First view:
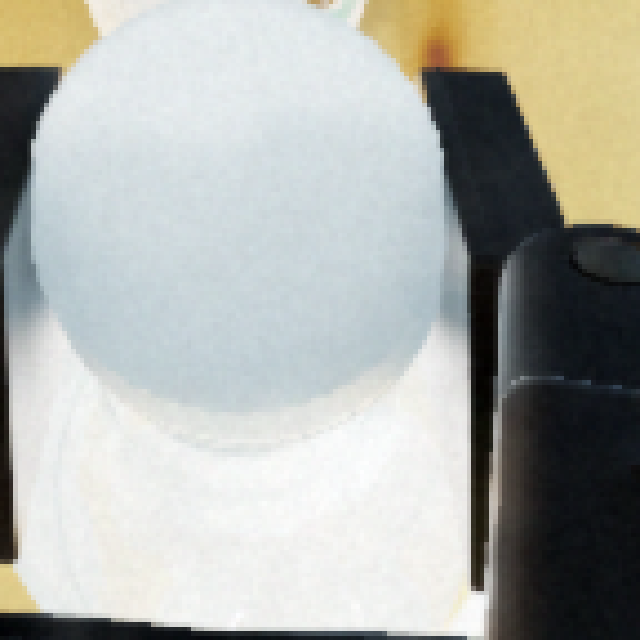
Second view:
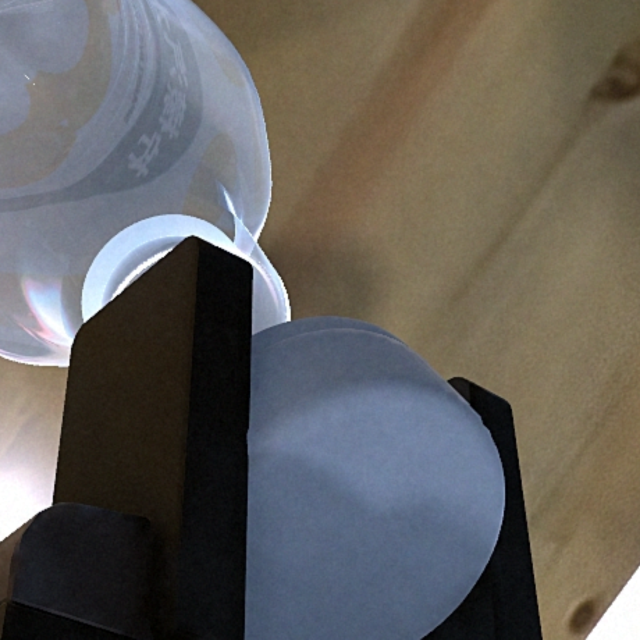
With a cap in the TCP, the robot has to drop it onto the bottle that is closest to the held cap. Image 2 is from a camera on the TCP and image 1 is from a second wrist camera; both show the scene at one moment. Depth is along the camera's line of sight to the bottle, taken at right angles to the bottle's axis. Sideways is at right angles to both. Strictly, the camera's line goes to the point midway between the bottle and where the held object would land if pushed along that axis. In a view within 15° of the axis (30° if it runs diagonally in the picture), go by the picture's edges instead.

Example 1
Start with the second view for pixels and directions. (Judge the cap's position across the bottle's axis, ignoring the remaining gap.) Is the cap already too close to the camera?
No

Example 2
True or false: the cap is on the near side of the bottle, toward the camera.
False

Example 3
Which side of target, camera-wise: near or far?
Far.

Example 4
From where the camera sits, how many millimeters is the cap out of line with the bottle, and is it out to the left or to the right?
1.6 mm, to the right

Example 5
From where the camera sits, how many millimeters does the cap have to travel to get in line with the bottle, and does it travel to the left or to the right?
1.6 mm, to the left

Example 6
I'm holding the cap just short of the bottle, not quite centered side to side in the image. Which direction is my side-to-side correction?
Leftward.
